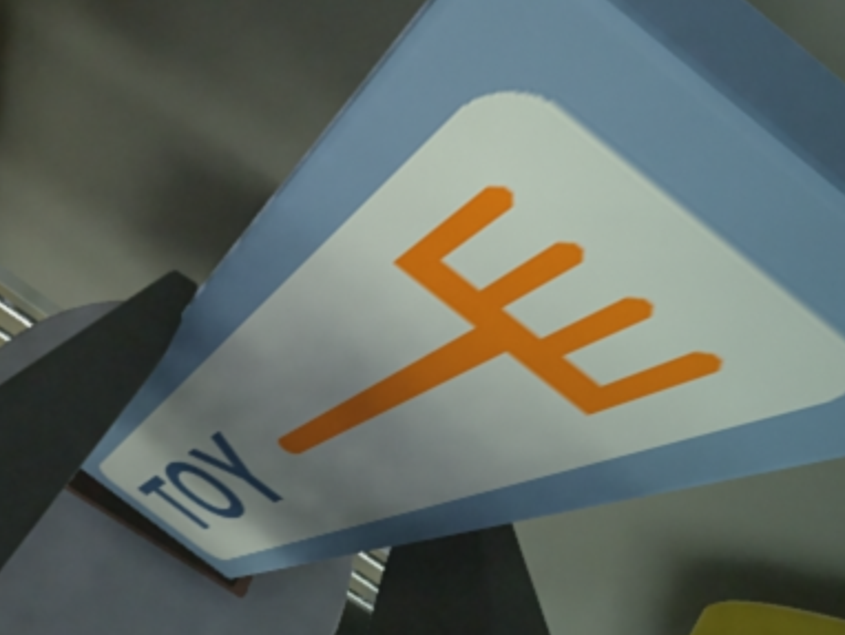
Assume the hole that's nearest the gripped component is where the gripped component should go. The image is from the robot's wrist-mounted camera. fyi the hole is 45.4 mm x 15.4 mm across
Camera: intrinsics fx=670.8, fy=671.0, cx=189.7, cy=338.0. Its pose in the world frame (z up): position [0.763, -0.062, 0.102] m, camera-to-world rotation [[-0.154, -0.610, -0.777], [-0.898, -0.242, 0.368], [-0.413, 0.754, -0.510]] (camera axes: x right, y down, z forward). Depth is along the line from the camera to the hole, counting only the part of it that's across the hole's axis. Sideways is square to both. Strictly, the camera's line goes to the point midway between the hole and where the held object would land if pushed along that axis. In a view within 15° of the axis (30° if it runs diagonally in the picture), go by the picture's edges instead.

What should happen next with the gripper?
Turn the gripped component 5° counterclockwise, as seen from its back end. Then push it straight in.
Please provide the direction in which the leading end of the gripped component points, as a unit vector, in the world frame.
[-0.85, 0.53, -0.01]
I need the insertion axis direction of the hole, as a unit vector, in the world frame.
[-0.85, 0.53, 0.00]
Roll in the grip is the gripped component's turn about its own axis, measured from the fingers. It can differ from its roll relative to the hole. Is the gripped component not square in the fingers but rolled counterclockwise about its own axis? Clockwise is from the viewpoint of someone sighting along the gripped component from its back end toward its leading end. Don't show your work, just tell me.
No
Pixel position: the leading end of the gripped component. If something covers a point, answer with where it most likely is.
(163, 496)
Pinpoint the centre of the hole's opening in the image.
(160, 500)
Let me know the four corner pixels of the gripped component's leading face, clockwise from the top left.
(100, 414), (255, 531), (229, 580), (66, 458)
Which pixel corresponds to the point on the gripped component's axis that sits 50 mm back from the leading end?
(269, 433)
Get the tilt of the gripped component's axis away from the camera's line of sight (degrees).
21°
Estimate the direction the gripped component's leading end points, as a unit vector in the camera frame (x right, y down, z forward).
[-0.34, 0.38, 0.86]
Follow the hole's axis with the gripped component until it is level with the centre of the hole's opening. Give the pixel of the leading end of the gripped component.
(158, 499)
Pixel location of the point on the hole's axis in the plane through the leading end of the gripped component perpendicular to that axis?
(165, 497)
